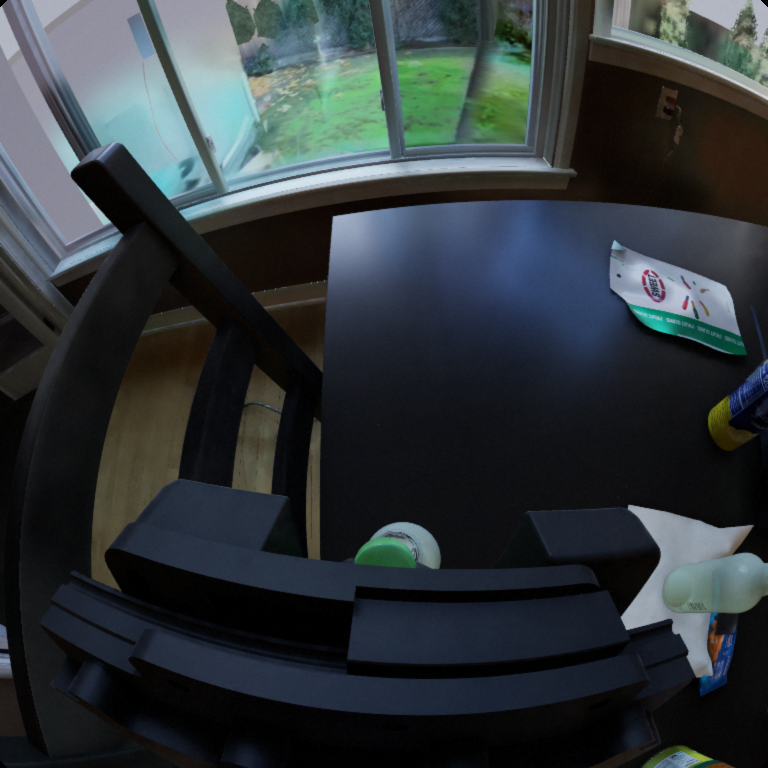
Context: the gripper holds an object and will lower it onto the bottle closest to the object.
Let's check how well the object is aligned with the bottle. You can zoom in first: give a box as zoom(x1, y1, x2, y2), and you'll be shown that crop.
zoom(320, 510, 440, 630)
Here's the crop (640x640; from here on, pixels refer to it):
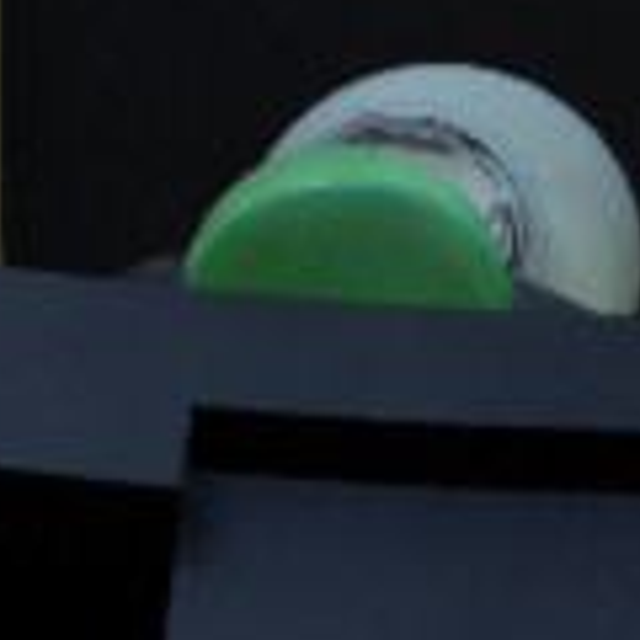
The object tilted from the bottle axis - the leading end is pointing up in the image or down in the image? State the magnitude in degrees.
Hard to tell from this view: probably between 37° up and 0°. A closer look or another angle would help.
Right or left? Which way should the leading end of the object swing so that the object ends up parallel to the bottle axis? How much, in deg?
Unclear from this view: probably between 17° left and 20° right. A closer look or another angle would help.
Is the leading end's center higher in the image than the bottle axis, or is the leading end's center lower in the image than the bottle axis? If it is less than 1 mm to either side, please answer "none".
lower
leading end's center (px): (344, 297)
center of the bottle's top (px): (386, 226)
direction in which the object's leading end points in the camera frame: [-0.01, 0.29, 0.96]
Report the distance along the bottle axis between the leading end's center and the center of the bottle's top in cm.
Can't tell exactly from nearly end-on: probably 0.00 to 1.50 cm. A side view would help.
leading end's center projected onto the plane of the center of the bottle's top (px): (355, 300)
